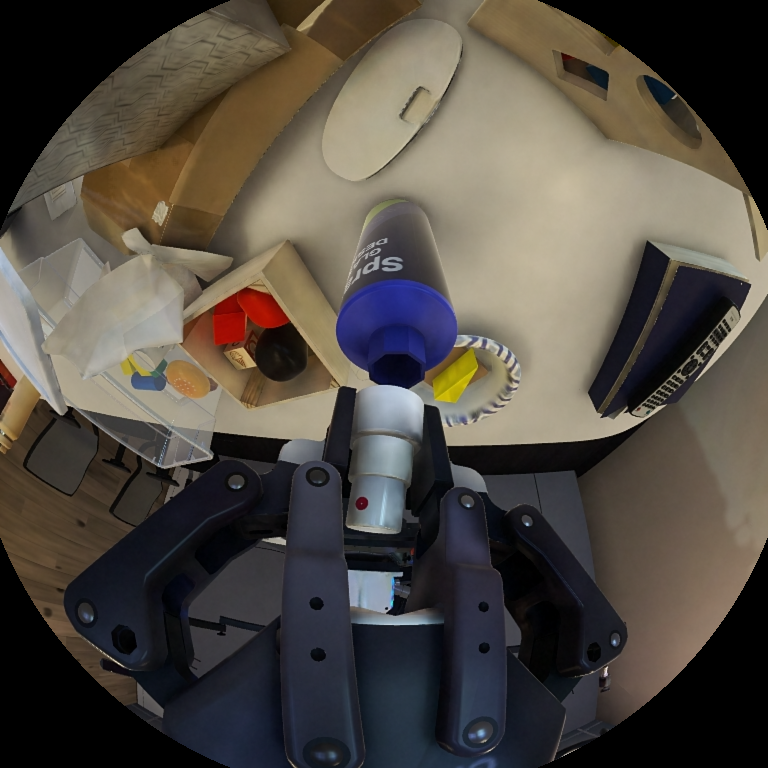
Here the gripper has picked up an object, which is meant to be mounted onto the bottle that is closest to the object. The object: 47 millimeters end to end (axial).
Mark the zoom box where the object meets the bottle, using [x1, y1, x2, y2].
[240, 270, 530, 560]
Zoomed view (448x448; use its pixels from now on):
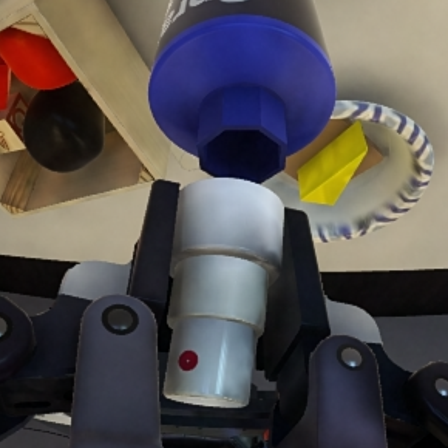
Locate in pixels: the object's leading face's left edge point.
[174, 204]
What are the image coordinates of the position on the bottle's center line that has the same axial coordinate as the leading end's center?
[242, 179]
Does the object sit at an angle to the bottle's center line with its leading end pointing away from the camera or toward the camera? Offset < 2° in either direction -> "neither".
Toward
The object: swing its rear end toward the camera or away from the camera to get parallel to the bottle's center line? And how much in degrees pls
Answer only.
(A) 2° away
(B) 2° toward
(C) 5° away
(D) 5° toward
D
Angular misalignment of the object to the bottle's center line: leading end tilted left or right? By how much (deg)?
Right, 4°
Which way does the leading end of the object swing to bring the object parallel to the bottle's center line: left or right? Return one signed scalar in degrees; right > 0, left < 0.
-4
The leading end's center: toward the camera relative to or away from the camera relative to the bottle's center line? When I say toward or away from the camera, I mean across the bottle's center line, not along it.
Away
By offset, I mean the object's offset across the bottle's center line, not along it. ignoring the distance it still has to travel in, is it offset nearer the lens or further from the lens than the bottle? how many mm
further from the lens, 11 mm
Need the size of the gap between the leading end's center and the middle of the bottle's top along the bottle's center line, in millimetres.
7 mm
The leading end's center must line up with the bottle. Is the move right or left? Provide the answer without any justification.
Right
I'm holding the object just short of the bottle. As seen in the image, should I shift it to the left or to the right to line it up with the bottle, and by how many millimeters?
To the right, 3 mm
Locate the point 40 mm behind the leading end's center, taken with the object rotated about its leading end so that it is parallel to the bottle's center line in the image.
[223, 368]
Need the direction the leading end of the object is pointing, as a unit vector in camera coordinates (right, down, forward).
[0.10, -0.81, 0.58]
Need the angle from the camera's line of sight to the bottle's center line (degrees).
47°
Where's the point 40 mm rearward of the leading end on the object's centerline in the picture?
[211, 371]
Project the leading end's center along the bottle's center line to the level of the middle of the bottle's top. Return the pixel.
[229, 187]
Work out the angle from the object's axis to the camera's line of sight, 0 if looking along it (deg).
59°
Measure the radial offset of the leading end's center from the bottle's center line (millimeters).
12 mm
